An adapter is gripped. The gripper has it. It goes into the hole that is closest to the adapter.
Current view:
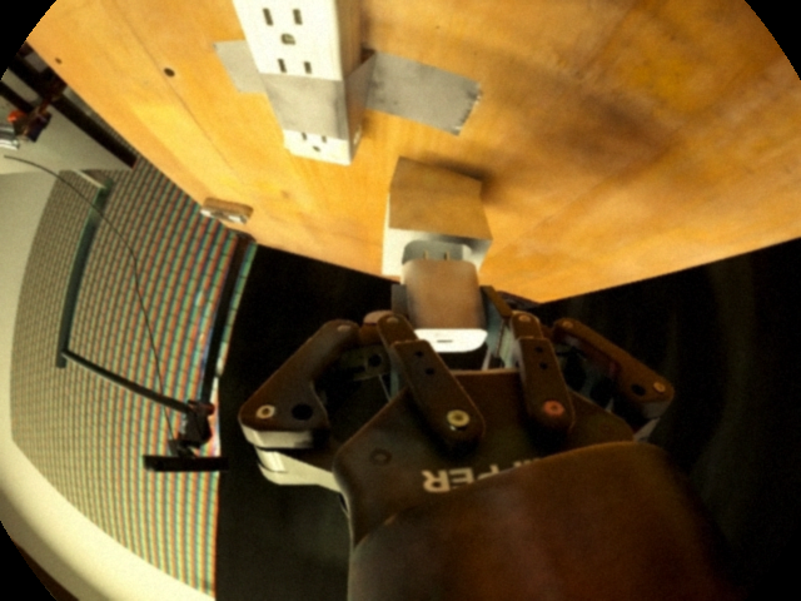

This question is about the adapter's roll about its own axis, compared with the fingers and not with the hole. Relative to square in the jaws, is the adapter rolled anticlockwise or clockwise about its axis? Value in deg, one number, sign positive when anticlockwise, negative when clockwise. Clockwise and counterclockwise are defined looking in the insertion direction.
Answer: -1

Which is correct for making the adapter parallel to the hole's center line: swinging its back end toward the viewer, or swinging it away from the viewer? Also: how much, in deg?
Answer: Toward, 5 degrees

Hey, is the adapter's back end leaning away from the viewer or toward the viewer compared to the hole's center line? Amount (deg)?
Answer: Away, 5 degrees

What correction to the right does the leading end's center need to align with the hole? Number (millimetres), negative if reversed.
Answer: 0.2

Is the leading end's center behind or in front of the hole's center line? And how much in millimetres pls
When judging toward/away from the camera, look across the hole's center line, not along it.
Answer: In front, 9.2 mm

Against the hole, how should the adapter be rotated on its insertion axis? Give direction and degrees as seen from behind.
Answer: Clockwise 4°
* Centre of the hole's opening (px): (436, 258)
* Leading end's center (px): (435, 252)
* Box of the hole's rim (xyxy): [401, 239, 471, 274]
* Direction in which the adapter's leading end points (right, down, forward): [-0.02, -0.85, 0.52]
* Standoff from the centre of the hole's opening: 4.1 mm
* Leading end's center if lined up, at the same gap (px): (437, 263)
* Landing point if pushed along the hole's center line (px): (435, 247)
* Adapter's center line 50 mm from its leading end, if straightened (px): (443, 323)
